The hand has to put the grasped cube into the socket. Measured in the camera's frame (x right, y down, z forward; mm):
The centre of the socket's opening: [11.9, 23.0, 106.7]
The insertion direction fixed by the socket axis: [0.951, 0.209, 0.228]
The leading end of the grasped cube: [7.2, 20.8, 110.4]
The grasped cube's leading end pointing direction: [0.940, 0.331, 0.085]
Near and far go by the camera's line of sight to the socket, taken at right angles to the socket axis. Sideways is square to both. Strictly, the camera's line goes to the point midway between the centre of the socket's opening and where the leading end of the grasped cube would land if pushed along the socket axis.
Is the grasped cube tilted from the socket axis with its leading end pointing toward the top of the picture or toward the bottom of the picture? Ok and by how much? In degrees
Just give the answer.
8° down

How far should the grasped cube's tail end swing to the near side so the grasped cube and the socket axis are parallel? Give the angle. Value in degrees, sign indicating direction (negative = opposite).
7

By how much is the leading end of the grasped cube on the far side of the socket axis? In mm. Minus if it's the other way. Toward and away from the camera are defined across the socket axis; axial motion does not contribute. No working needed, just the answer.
4

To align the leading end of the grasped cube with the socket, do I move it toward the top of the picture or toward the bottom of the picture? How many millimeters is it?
2 mm down
